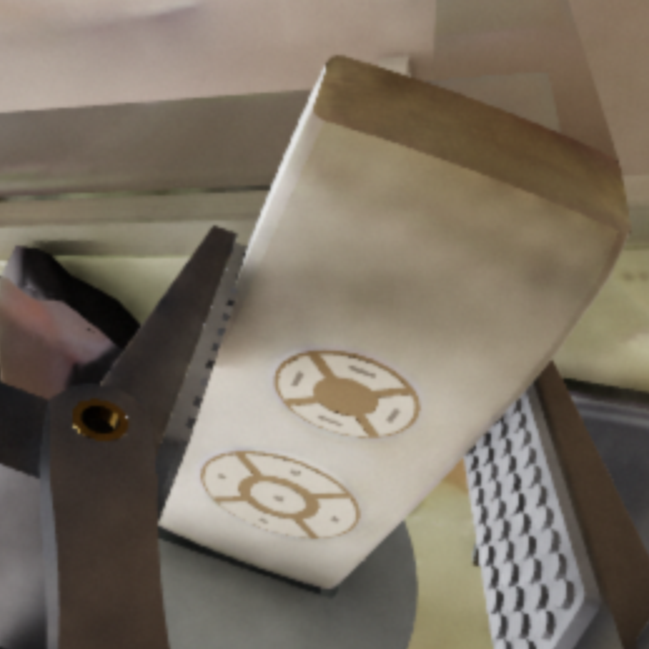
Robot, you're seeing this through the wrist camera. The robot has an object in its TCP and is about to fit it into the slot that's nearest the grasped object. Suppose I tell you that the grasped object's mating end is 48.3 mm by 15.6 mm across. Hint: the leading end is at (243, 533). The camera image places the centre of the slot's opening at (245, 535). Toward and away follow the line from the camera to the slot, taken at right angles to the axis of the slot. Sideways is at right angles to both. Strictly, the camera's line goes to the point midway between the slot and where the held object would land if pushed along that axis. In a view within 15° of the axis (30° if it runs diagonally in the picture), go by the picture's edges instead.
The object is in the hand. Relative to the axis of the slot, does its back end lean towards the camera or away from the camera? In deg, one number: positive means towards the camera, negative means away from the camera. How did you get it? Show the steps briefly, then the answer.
If it were straight, the object would be seen about 33° from end-on
It's seen about 26° from end-on
Its back end leans 33 - 26 = 7° towards the camera, so its leading end points away from the camera
So: +7
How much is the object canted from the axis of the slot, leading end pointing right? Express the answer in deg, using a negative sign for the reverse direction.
-3
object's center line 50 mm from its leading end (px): (303, 432)
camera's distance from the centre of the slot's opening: 22.5 cm
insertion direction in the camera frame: [-0.26, 0.79, 0.55]
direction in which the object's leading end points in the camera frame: [-0.26, 0.71, 0.65]
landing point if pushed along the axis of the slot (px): (240, 539)
